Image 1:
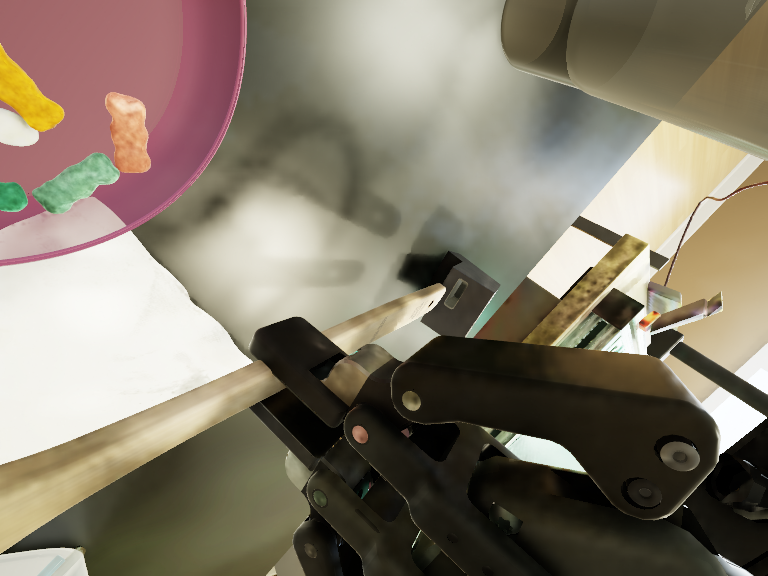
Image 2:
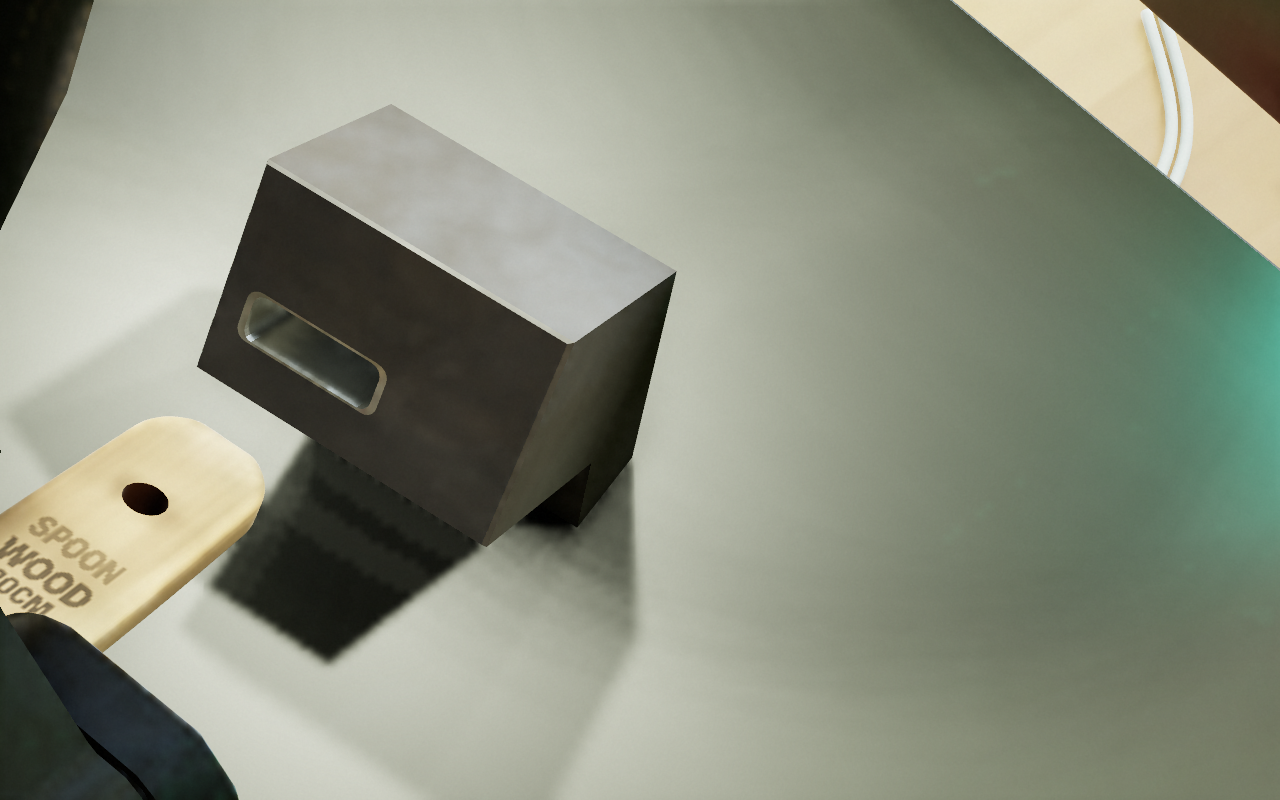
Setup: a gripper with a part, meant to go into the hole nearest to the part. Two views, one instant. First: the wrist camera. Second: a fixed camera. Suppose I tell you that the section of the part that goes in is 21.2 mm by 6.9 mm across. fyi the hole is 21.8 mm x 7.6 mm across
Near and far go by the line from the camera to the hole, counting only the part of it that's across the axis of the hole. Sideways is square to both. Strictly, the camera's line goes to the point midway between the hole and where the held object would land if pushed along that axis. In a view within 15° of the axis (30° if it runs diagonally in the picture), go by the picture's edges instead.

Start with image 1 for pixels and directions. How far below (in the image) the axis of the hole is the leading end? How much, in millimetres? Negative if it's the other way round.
-2.6

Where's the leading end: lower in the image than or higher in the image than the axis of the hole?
higher

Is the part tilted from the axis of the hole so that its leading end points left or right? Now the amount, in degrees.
right, 3.9°

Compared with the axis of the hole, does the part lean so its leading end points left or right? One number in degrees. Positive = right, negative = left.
3.9

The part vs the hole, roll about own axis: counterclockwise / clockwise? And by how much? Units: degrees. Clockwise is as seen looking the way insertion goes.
clockwise, 3.3°

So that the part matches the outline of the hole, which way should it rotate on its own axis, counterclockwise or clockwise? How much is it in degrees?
counterclockwise, 3.3°

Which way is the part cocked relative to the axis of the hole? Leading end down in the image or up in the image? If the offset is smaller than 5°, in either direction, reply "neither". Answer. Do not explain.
neither
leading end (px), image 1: (437, 295)
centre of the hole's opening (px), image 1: (455, 294)
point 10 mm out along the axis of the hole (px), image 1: (452, 296)
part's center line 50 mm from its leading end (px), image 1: (408, 310)
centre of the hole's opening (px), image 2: (311, 352)
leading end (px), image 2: (224, 454)
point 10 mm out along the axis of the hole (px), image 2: (273, 374)
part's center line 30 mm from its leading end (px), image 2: (94, 549)
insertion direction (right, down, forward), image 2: [0.41, -0.32, 0.85]
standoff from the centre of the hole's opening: 20.4 mm
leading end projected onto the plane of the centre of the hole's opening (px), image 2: (302, 405)
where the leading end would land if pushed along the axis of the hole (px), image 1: (445, 289)
